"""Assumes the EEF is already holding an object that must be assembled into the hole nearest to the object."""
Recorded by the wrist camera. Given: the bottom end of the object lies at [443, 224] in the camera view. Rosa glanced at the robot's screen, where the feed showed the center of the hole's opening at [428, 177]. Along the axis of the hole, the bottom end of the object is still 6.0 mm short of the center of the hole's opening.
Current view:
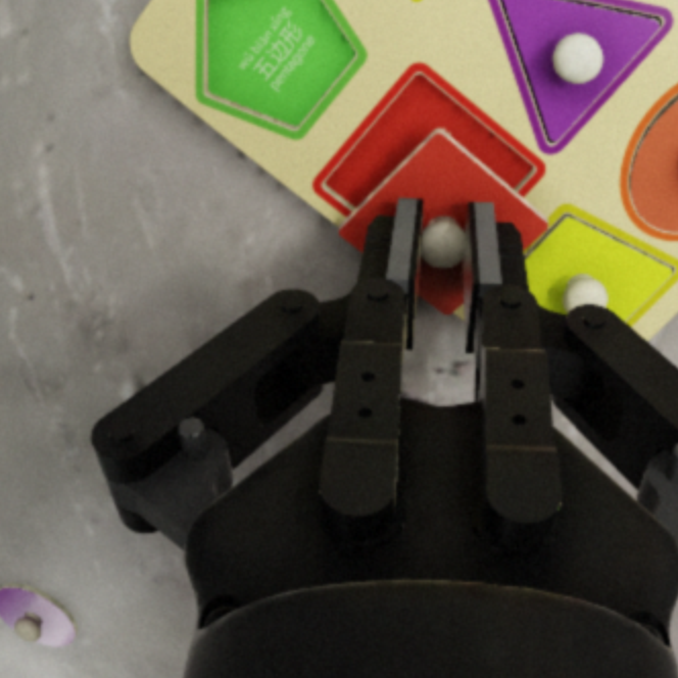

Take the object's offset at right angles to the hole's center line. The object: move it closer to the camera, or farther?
Closer
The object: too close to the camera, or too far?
Too far
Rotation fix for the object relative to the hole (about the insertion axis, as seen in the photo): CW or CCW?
CCW
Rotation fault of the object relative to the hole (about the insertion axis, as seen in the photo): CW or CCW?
CW
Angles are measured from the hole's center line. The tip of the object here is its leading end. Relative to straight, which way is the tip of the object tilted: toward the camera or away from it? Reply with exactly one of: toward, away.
toward
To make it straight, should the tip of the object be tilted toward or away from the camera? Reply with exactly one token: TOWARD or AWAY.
AWAY
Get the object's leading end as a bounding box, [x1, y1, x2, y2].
[337, 125, 550, 311]
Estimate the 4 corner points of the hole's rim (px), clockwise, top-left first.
[418, 70], [537, 169], [437, 275], [320, 186]
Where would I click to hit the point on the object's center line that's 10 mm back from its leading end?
[442, 242]
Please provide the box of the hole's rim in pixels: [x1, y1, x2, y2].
[320, 70, 537, 275]
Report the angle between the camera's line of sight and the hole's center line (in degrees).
19
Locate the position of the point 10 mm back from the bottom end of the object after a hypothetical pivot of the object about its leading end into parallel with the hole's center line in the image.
[443, 238]
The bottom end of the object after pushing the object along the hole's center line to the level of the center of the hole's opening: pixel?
[443, 216]
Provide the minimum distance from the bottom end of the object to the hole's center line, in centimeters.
1.2
